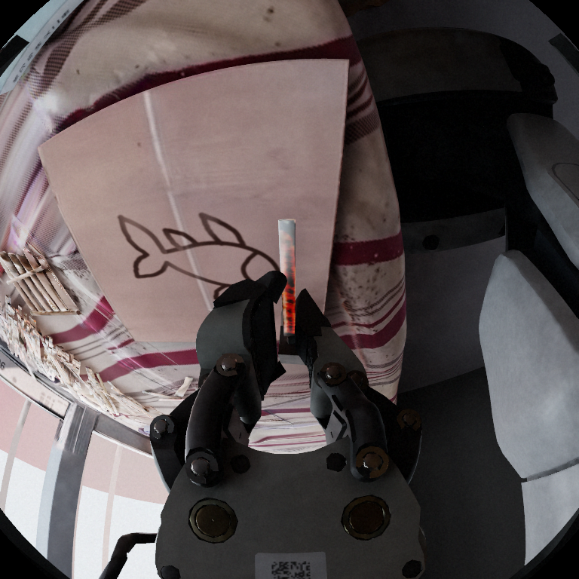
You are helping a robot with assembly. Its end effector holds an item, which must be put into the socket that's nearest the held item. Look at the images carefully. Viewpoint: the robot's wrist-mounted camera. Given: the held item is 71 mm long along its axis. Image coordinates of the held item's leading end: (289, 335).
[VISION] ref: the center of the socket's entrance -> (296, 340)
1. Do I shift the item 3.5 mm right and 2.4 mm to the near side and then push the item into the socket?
No. Tilt the item's rear end 20° to the near side, pivoting on its leading end. Then make that move, and slide it straight in.
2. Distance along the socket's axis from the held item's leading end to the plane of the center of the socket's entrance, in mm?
1.5 mm
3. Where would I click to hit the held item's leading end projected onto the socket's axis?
(296, 339)
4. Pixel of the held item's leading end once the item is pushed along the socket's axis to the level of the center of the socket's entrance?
(289, 336)
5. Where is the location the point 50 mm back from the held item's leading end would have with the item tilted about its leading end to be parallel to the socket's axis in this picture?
(286, 296)
